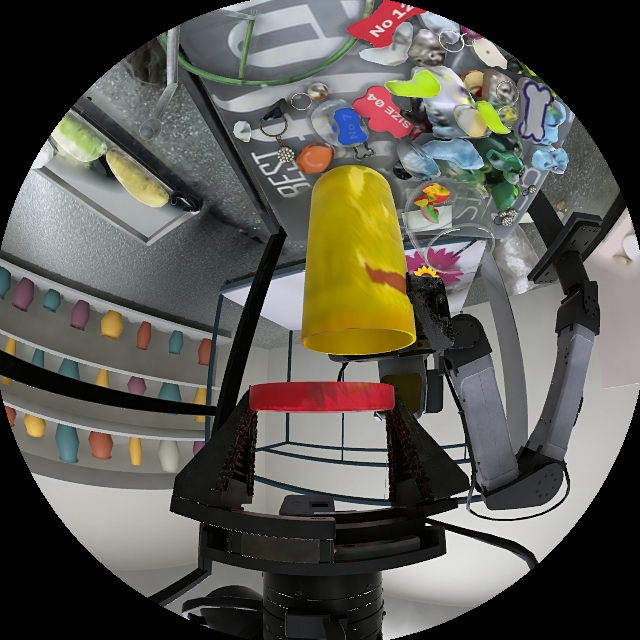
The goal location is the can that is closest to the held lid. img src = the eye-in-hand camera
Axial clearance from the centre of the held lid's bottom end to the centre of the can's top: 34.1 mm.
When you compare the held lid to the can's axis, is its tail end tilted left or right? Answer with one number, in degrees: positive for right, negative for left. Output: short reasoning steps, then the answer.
Leading end at (322, 392)
10 mm back along its center line: (322, 407)
If it were straight, that would be at (321, 407)
The difference has a component of 0.4 px right
At about 1.63 px/mm, that's 0.4 / 1.63 = 0.2 mm
Its tail end leans asin(0.2 / 10) = 1° that way, so its leading end points left
Final answer: 1

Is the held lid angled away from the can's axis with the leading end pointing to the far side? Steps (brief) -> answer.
If it were straight, the held lid would be seen about 89° from end-on
It's seen about 84° from end-on
Its tail end leans 89 - 84 = 5° to the near side, so its leading end points to the far side
Final answer: yes

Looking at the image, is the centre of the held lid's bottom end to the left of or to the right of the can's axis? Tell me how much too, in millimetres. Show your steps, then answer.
Leading end at (322, 392), can at (358, 344)
Gap along the axis ≈ 34.1 mm
Pushed straight on, it lands at (322, 339)
Its miss has a component of 35.7 px left
Scale that way ≈ 1.46 px/mm
Offset = 35.7 / 1.46 = 24.5 mm
Final answer: 24.5 mm left

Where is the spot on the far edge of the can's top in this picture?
(355, 354)

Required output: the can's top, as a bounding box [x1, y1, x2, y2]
[301, 327, 416, 354]

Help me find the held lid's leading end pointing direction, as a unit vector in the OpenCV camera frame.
[0.00, -0.91, 0.41]

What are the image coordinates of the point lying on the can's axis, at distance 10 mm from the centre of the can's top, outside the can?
(358, 358)

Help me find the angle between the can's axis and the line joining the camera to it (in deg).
77
